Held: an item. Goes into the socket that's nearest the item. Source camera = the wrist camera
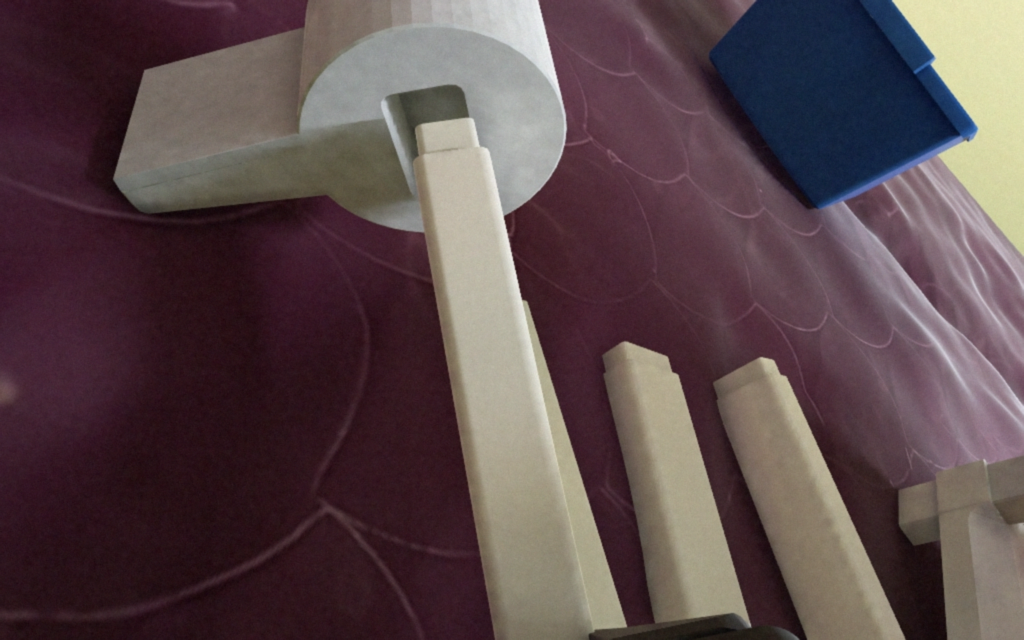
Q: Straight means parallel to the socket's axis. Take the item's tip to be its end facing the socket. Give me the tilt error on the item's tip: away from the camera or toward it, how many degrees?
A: Toward the camera, 13°

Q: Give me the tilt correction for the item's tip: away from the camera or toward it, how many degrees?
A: Away from the camera, 13°

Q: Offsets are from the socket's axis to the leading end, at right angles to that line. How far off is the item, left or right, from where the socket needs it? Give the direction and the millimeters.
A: 3.2 mm right

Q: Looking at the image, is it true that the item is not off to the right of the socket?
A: No

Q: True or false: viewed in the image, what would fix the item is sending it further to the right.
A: False

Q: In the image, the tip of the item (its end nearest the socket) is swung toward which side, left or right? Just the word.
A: left

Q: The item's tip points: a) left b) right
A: a

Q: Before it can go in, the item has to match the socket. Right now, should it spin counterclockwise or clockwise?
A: counterclockwise
